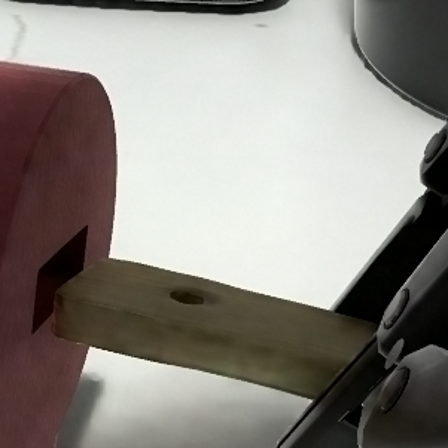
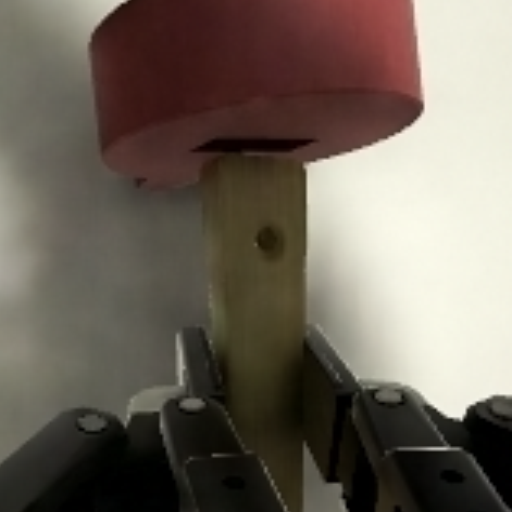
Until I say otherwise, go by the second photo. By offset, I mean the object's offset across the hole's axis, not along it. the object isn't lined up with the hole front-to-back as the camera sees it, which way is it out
back, away from the camera

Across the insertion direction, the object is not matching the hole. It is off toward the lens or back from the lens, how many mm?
Back from the lens, 3.2 mm.

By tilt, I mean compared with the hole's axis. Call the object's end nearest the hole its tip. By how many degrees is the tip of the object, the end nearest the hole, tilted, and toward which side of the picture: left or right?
3° to the right

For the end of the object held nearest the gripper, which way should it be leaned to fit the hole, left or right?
right

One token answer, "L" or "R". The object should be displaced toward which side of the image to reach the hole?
R

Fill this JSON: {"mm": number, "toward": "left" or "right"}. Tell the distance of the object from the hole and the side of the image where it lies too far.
{"mm": 0.8, "toward": "left"}

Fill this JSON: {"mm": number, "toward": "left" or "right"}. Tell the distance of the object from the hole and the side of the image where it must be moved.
{"mm": 0.8, "toward": "right"}

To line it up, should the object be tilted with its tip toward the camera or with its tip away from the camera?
Tilt it 3° with its tip toward the camera.

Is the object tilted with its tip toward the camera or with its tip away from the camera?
It's tilted 3° with its tip away from the camera.
